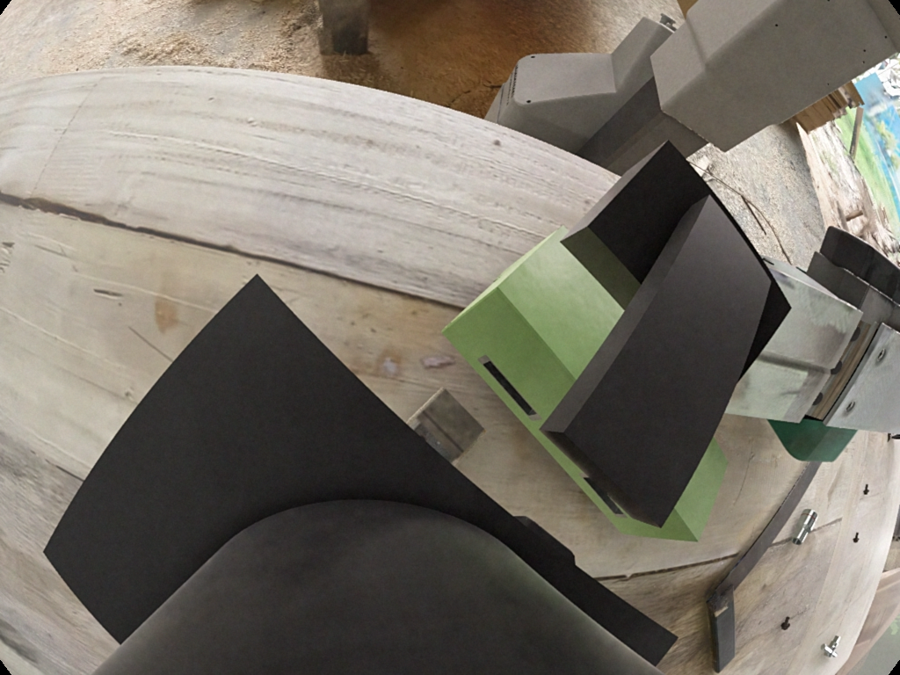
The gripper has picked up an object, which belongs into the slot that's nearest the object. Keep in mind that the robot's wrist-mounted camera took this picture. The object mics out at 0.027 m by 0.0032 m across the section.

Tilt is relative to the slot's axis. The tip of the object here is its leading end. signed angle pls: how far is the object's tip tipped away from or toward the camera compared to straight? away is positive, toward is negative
-4°
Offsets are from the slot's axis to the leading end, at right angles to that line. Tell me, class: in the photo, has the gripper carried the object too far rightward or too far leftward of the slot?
It has carried it too far leftward.
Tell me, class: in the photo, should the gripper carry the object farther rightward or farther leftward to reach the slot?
It should carry it farther rightward.
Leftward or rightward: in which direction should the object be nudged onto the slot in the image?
Rightward
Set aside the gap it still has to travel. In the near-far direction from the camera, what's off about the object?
It's too far from the camera.
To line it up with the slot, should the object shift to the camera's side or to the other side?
the camera's side
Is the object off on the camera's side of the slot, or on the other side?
the other side
